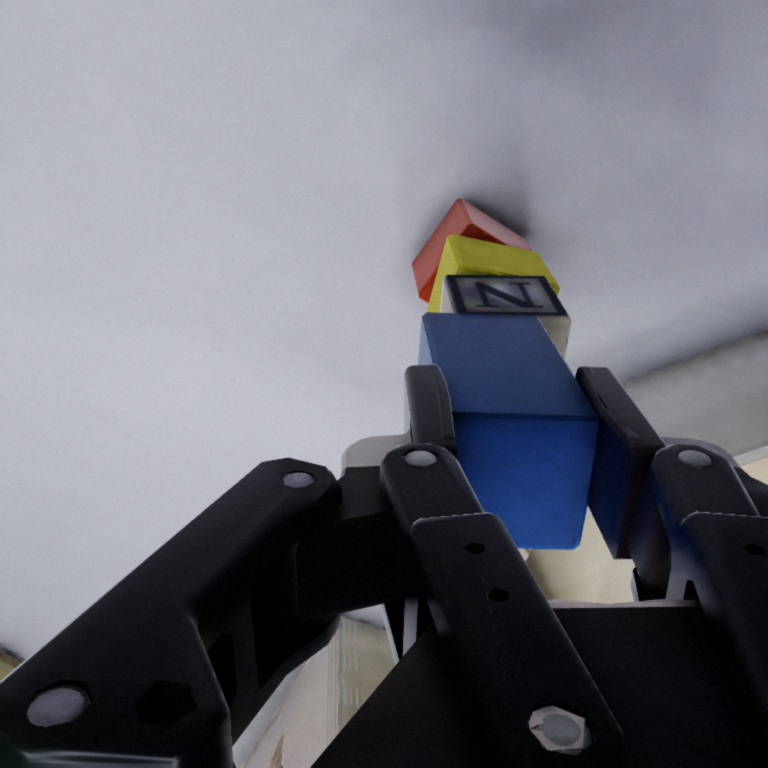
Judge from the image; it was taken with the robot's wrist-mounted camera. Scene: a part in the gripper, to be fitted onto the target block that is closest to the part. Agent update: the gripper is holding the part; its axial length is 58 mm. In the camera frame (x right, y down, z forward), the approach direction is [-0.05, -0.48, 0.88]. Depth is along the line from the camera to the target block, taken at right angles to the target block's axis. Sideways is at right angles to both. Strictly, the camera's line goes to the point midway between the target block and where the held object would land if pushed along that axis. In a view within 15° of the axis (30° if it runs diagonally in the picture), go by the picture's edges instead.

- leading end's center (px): (475, 368)
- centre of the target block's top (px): (507, 368)
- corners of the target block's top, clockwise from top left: (455, 314), (573, 316), (556, 418), (446, 417)
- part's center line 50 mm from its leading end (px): (508, 464)
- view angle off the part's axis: 24°
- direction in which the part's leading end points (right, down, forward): [-0.03, -0.40, 0.92]
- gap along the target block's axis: 4.2 mm
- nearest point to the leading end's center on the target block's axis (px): (511, 376)
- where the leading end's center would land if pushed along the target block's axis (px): (472, 360)
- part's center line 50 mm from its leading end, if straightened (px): (512, 484)
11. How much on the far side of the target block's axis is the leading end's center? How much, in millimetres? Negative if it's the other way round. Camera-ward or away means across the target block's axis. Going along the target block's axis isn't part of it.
-5.7
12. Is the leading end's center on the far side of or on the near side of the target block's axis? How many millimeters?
near side, 5.7 mm
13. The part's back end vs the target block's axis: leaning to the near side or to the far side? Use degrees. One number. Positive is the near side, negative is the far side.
5
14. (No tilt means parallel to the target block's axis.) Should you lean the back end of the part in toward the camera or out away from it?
away
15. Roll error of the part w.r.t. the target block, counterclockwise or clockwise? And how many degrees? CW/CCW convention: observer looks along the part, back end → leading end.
clockwise, 1°
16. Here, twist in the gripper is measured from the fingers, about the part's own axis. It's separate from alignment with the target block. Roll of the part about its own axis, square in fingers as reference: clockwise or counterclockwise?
clockwise
